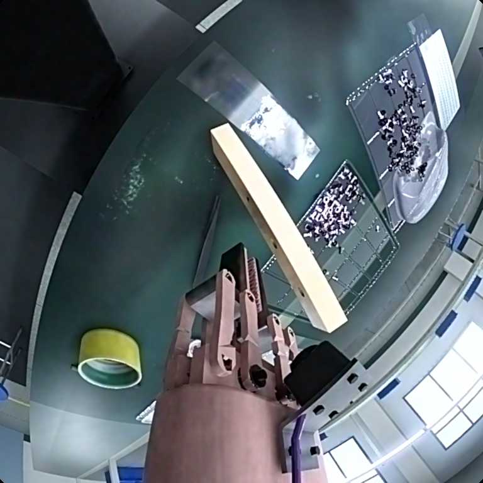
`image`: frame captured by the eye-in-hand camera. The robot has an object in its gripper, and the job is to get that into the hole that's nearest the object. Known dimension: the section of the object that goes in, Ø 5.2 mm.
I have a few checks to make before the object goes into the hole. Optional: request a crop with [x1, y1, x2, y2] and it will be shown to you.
[220, 190, 320, 290]
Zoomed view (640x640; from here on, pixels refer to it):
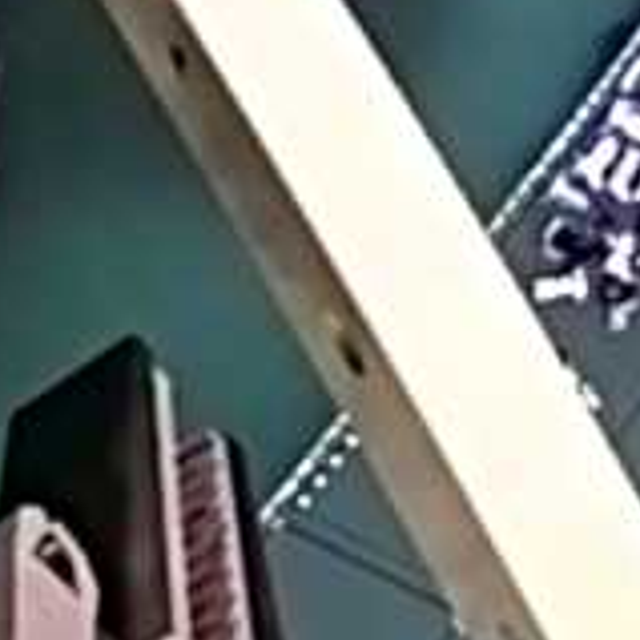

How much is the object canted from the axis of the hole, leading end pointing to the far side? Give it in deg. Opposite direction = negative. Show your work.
If it were straight, the object would be seen about 84° from end-on
It's seen about 88° from end-on
Its back end leans 88 - 84 = 4° to the far side, so its leading end points to the near side
Answer: -4

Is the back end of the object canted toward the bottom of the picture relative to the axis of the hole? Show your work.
Leading end at (173, 439)
10 mm back along its center line: (98, 466)
If it were straight, that would be at (103, 477)
The difference has a component of 11.8 px toward the top of the picture
At about 7.97 px/mm, that's 11.8 / 7.97 = 1.5 mm
Its back end leans asin(1.5 / 10) = 9° that way, so its leading end points toward the bottom of the picture
Answer: no

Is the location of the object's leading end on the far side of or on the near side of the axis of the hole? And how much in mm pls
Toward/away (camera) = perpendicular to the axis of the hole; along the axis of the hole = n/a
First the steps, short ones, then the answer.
Leading end at (173, 439), hole at (345, 344)
Gap along the axis ≈ 23.7 mm
Pushed straight in, it lands at (334, 352)
Its miss has a component of 12.7 px to the far side
Scale that way ≈ 1.86 px/mm
Offset = 12.7 / 1.86 = 6.8 mm
Answer: far side, 6.8 mm

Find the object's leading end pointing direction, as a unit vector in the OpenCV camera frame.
[0.94, -0.33, 0.03]

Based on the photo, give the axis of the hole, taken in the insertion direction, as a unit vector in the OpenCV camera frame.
[0.88, -0.46, 0.12]
